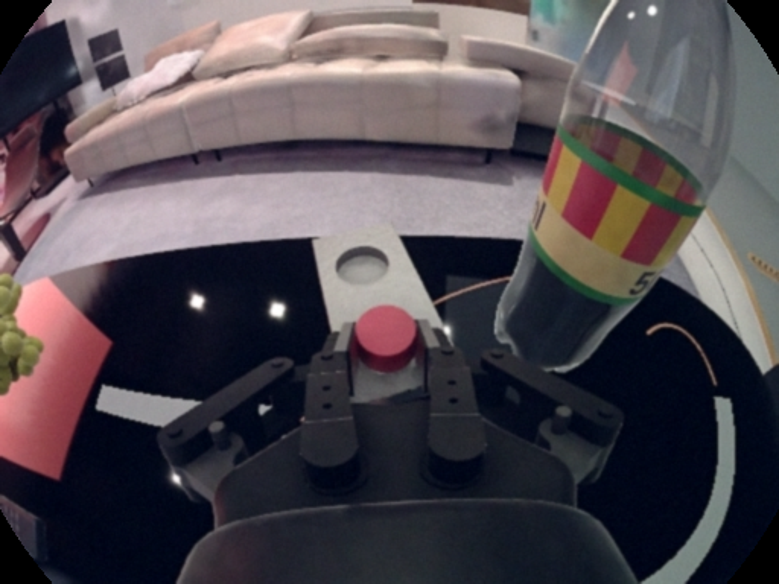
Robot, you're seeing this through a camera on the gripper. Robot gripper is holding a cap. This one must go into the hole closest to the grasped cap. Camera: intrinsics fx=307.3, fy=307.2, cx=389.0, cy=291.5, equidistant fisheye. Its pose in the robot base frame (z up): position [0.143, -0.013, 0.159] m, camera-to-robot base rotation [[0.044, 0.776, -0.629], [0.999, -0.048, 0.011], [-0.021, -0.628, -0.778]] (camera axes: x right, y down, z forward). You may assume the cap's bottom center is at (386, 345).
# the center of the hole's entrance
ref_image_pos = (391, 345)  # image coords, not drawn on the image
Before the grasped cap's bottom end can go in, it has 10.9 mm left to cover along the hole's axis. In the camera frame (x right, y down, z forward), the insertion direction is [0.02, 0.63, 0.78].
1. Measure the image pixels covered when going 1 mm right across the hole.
1.8
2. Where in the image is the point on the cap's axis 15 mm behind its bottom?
(385, 330)
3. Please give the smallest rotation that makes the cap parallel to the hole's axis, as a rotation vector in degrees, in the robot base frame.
[1, -1, 0]
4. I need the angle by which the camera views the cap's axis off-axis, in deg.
28 deg
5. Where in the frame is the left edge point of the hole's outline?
(358, 346)
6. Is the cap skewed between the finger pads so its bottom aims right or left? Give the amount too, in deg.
0 deg
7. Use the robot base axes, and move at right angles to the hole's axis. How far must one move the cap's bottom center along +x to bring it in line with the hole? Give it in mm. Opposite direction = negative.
-6
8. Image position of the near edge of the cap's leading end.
(387, 373)
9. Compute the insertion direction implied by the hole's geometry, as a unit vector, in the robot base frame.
[0.00, 0.00, -1.00]
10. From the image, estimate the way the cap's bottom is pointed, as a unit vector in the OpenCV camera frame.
[0.01, 0.61, 0.79]
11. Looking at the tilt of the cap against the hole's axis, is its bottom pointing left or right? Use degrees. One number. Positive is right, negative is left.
-1
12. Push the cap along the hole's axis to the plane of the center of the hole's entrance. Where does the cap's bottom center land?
(387, 355)
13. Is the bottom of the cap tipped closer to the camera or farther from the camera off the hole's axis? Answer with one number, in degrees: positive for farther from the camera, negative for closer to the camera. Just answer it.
1
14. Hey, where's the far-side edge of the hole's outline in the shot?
(389, 318)
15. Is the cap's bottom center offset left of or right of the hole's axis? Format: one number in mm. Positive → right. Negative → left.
-2
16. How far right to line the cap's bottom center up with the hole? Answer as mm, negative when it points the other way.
2
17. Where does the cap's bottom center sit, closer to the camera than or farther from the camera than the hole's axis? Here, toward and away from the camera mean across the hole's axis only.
closer
